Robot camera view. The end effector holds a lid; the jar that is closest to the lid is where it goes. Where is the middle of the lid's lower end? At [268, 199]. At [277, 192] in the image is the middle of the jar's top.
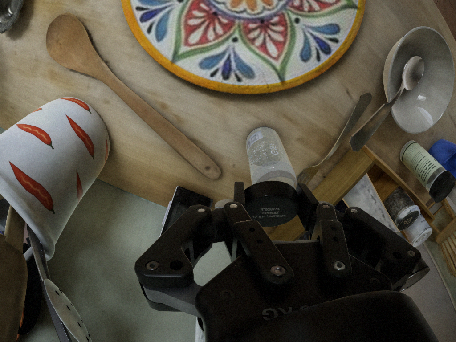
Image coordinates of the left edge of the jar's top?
[256, 198]
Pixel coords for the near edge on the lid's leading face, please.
[262, 181]
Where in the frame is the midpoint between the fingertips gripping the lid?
[268, 192]
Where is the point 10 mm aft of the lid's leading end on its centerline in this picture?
[269, 209]
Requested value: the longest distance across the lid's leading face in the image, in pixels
57 px
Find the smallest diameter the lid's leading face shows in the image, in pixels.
34 px
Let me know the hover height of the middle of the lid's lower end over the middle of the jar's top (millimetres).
21.0 mm
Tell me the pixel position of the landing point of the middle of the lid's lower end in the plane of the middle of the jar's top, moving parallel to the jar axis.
[265, 183]
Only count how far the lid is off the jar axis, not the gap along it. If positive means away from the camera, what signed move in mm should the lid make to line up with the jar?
+15.7 mm
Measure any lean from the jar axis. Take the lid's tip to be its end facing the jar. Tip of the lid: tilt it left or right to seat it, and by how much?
Left by 6°
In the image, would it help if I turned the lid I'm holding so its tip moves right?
No
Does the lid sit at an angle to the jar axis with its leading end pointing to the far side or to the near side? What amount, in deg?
near side, 9°
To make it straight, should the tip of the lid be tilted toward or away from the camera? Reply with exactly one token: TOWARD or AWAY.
AWAY
